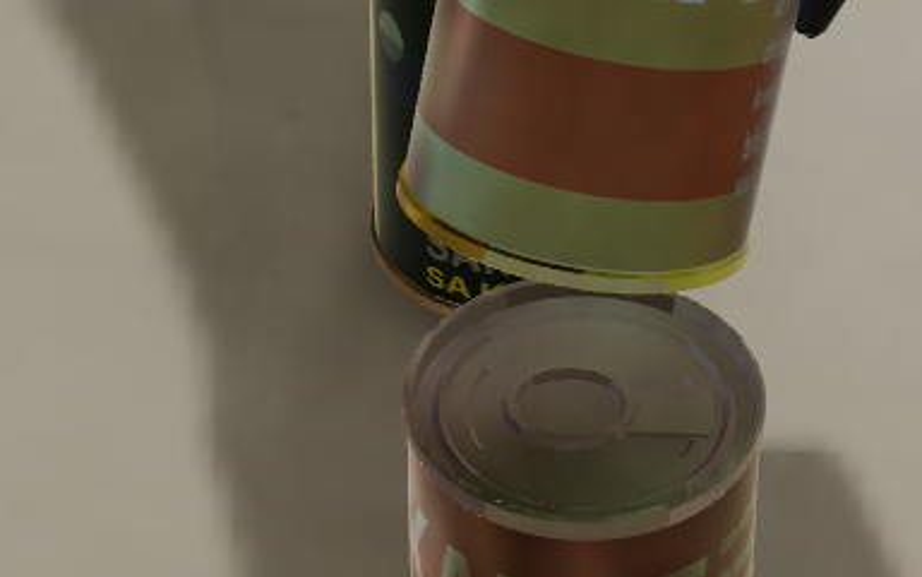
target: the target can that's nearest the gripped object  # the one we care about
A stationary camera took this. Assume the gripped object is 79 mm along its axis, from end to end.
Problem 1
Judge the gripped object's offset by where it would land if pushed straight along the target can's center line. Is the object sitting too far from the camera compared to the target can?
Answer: Yes

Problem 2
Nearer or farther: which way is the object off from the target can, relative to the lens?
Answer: Farther

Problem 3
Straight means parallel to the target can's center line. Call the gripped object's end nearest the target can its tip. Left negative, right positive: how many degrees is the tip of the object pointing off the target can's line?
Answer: -9°

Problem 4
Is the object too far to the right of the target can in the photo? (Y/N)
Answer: N

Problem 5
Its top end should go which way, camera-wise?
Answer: Toward the camera.
